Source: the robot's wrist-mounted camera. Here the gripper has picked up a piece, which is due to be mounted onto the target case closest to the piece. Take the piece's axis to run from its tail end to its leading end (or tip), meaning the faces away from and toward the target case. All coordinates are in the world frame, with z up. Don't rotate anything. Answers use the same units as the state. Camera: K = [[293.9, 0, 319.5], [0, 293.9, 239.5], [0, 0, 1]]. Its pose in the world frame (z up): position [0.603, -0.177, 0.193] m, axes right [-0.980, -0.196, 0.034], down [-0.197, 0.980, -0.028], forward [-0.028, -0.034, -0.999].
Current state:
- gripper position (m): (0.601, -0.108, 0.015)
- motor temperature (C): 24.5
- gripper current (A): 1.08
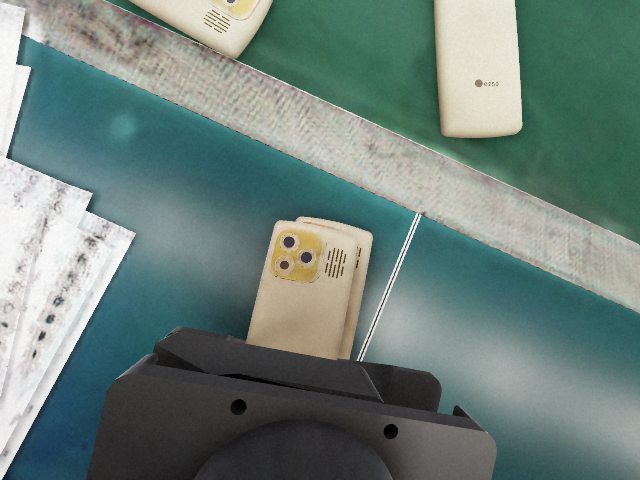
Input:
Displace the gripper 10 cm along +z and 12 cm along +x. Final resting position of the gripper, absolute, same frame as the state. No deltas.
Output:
(0.721, -0.108, 0.115)
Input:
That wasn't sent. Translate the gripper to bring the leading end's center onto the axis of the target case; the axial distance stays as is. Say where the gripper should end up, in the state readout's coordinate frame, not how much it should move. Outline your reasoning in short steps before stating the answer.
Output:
Now at (0.601, -0.108, 0.015)
Move by (-0.010, -0.007, 0.000)
x: 0.601 - 0.010 = 0.591
y: -0.108 - 0.007 = -0.115
z: 0.015 + 0.000 = 0.015
Final answer: (0.591, -0.115, 0.015)
